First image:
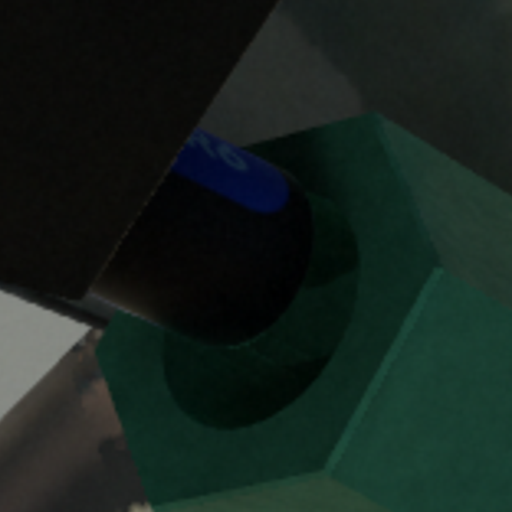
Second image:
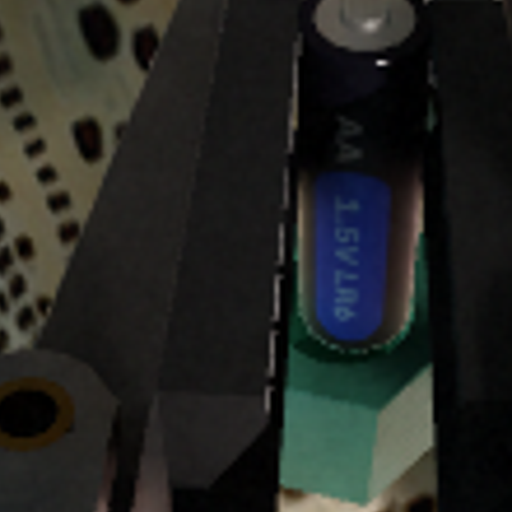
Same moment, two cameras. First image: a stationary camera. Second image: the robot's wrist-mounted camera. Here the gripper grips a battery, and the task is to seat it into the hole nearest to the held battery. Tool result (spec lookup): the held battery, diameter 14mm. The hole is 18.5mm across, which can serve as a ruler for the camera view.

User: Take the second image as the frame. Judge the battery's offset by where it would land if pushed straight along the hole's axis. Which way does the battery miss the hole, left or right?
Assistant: right
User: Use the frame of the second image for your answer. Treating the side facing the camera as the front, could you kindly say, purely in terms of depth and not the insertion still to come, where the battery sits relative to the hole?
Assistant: In front of it
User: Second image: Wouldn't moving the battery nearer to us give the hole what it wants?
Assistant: No
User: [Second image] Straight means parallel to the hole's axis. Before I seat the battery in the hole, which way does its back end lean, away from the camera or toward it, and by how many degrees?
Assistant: Away from the camera, by 3 degrees.
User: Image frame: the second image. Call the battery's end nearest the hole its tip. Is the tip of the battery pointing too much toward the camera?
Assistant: Yes
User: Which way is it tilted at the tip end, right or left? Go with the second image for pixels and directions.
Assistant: right
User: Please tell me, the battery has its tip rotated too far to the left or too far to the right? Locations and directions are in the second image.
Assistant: Too far to the right.
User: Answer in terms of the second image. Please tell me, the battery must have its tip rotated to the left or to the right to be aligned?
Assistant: To the left.
